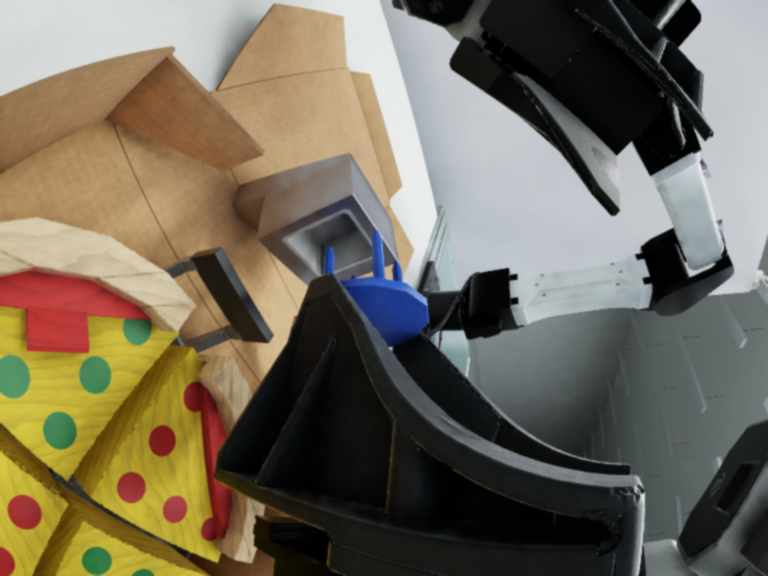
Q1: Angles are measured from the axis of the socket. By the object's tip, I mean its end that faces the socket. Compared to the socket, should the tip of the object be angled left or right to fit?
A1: Left.
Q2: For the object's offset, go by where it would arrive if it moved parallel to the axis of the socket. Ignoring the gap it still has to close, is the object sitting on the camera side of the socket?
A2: No
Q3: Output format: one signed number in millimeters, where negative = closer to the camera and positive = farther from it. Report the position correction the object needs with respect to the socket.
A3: -2
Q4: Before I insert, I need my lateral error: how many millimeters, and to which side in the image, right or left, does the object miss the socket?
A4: 15 mm, right
